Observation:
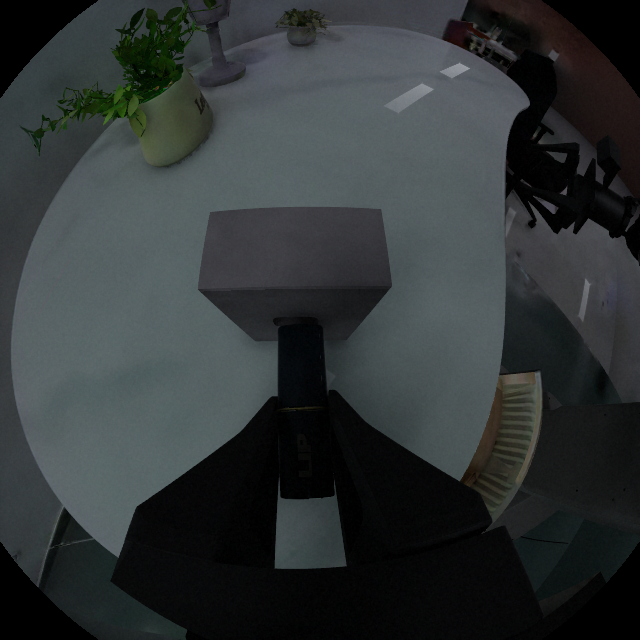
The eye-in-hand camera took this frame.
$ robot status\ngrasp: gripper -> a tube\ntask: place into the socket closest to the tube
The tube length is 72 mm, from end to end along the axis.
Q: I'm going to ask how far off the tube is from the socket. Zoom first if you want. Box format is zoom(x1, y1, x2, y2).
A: zoom(180, 260, 410, 490)
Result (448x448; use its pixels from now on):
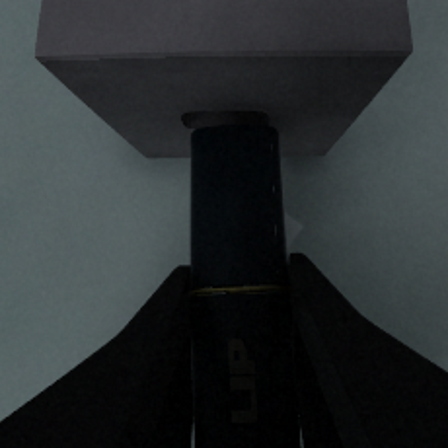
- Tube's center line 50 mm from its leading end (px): (243, 356)
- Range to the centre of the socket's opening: 13.1 cm
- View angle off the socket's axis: 77 deg
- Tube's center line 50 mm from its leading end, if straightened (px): (239, 352)
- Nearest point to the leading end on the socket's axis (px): (225, 145)
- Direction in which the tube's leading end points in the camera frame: [-0.06, -0.87, 0.48]
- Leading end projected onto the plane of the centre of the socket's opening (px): (234, 115)
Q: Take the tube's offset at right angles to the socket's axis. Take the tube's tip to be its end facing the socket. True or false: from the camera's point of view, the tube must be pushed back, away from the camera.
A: True
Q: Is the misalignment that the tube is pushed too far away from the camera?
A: No
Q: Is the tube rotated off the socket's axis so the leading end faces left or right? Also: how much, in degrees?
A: Left, 1 deg
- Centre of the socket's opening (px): (225, 120)
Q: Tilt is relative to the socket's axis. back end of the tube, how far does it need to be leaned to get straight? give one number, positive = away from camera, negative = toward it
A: +15°
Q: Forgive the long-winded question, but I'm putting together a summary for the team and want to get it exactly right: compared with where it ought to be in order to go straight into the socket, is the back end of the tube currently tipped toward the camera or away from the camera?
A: Toward
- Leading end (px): (235, 141)
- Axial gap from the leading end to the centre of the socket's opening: 6.4 mm
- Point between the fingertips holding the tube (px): (240, 281)
